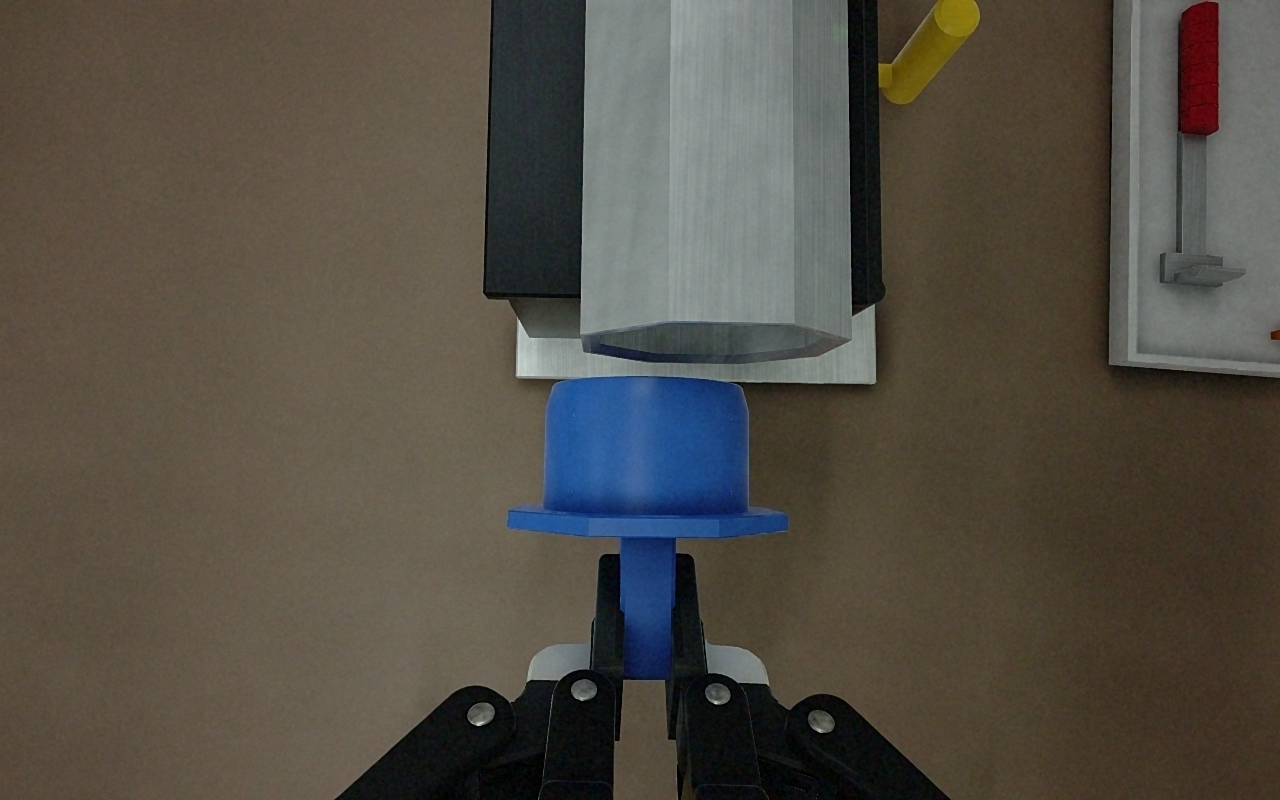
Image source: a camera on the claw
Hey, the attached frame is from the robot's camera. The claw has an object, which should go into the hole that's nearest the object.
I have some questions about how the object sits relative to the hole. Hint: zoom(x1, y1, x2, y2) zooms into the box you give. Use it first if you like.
zoom(410, 190, 1020, 800)
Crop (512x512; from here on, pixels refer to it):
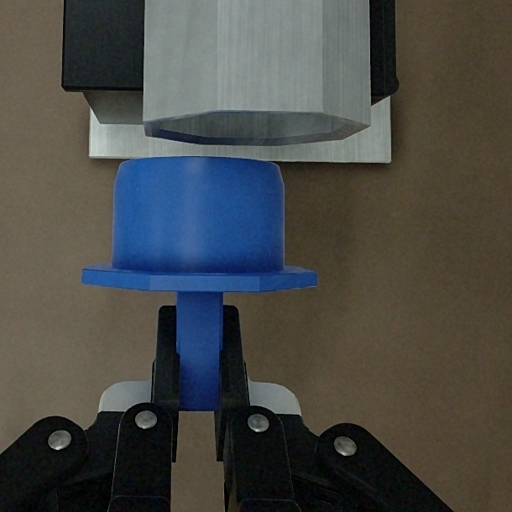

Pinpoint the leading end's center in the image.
[199, 165]

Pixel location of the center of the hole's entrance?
[251, 131]

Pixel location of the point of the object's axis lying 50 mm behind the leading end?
[196, 342]

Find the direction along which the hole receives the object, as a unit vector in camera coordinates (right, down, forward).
[0.01, -1.00, 0.08]

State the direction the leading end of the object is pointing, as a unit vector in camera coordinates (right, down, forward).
[0.01, -1.00, 0.09]

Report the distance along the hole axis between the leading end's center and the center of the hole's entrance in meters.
0.0084 m

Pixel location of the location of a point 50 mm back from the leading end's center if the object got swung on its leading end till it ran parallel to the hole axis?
[197, 342]

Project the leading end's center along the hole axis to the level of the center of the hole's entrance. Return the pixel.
[199, 137]

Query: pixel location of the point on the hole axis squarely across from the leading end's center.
[251, 162]

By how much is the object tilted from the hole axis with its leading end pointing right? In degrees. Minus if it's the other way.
0.2

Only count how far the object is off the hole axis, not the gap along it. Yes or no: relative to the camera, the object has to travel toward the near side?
Yes

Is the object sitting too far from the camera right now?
Yes
